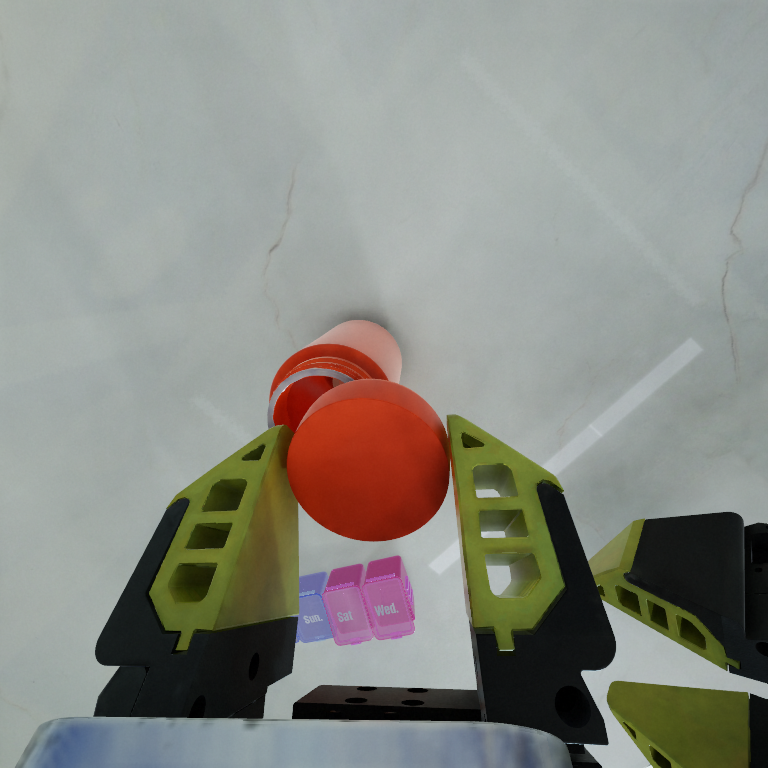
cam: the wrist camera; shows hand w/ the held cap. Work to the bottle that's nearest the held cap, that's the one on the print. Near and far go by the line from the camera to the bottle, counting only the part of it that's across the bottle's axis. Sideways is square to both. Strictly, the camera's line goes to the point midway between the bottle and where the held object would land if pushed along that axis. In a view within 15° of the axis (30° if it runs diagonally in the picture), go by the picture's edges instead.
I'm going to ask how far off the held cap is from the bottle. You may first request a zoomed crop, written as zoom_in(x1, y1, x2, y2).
zoom_in(170, 190, 560, 580)
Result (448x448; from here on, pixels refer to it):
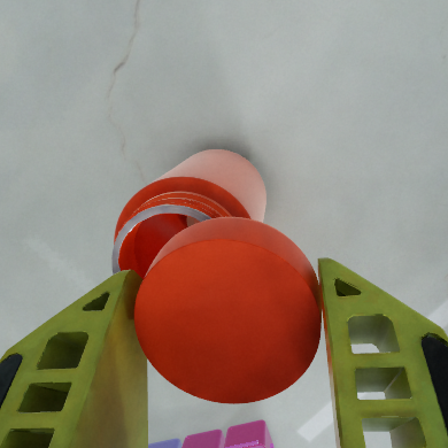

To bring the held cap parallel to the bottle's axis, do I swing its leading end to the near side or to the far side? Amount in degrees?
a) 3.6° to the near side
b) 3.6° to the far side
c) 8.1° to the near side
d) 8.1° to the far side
b

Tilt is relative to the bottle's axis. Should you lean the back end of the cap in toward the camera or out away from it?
toward
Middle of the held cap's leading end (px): (234, 294)
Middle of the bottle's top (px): (173, 267)
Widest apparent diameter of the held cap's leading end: 164 px
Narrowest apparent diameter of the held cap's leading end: 145 px
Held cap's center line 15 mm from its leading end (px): (227, 320)
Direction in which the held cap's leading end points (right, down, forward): [0.10, -0.33, 0.94]
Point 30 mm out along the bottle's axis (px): (147, 310)
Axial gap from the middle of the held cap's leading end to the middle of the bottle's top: 8.3 mm
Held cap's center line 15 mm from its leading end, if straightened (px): (228, 317)
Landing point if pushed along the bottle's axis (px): (236, 283)
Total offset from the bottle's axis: 20.9 mm
